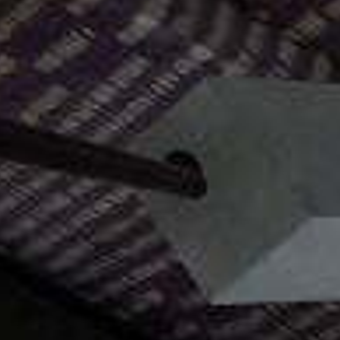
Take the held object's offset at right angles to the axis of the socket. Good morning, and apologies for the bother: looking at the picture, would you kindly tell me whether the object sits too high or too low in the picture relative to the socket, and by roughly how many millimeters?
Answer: Too low, by 1.5 mm
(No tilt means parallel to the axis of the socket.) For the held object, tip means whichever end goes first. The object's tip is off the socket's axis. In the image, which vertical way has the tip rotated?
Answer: Down
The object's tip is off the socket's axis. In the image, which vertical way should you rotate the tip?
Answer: Up
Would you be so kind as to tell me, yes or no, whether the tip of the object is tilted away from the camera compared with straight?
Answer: Yes
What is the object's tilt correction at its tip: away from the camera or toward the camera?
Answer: The tip needs 10° toward the camera.
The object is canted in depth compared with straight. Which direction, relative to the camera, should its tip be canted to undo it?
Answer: Toward the camera
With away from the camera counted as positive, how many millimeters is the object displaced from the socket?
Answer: -5.8 mm
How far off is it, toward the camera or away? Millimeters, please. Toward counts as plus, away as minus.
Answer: +5.8 mm
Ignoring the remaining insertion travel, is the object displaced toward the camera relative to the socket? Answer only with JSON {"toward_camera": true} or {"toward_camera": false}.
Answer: {"toward_camera": true}
